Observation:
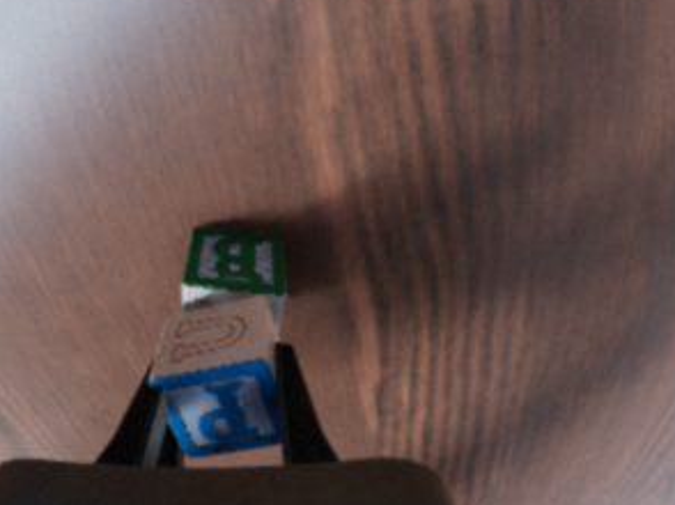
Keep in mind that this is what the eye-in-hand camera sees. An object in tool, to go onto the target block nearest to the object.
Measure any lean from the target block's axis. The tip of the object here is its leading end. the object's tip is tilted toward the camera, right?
no

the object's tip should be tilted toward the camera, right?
yes

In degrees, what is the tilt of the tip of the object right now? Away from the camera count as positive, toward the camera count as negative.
+10.3°

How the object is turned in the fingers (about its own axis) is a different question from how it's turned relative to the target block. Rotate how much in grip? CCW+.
-10.9°

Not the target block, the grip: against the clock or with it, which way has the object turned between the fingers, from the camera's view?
against

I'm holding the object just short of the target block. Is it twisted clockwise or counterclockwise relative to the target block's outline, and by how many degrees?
Counterclockwise, 21.8 degrees.

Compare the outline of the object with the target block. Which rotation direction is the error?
Counterclockwise

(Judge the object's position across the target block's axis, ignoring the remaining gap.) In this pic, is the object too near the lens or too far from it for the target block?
Too far

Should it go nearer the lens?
Yes

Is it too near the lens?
No
